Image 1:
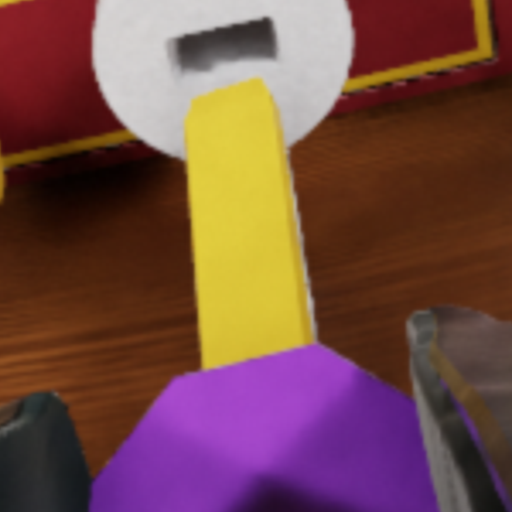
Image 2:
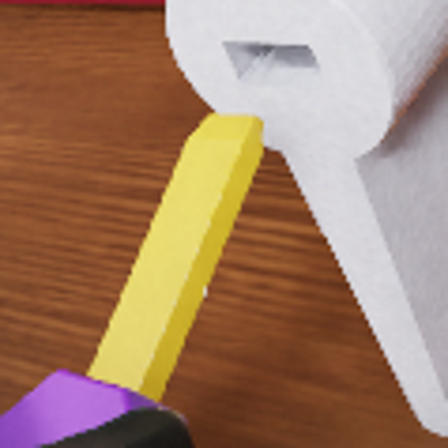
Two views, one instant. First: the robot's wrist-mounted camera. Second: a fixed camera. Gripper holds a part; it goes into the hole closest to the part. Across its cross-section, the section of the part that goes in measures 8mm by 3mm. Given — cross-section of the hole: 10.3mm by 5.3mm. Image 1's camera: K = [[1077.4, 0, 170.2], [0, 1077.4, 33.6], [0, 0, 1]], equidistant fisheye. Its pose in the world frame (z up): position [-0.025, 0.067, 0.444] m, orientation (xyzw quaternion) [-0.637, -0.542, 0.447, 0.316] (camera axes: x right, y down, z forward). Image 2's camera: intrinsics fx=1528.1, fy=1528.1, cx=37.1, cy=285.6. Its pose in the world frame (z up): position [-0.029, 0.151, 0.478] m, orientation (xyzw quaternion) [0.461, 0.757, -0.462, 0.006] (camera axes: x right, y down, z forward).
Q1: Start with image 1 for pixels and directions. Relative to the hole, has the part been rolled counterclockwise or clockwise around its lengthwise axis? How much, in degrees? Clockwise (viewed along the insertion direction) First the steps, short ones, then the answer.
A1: Across its leading end, its midline runs from [190, 101] to [266, 76]
Matched to the hole, that would run from [188, 96] to [268, 82]
So it's rolled about 12° counterclockwise
Answer: 12 degrees counterclockwise

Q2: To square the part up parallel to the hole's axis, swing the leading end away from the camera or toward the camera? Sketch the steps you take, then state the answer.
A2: Leading end at [228, 89]
30 mm back along its center line: [263, 408]
If it were straight, that would be at [255, 303]
The difference has a component of 127.4 px away from the camera
At about 10.91 px/mm, that's 127.4 / 10.91 = 11.7 mm
Its back end leans asin(11.7 / 30) = 23° that way, so its leading end points toward the camera
Answer: away
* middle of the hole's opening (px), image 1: [223, 53]
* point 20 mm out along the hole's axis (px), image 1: [238, 163]
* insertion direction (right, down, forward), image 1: [-0.01, -0.41, 0.91]
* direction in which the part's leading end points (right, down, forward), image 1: [-0.05, -0.73, 0.68]
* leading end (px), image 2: [237, 116]
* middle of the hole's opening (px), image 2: [274, 65]
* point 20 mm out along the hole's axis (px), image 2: [158, 212]
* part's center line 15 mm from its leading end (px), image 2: [175, 264]
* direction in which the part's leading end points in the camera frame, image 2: [0.39, -0.91, 0.13]
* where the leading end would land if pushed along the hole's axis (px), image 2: [275, 68]
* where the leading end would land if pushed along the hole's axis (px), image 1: [224, 56]
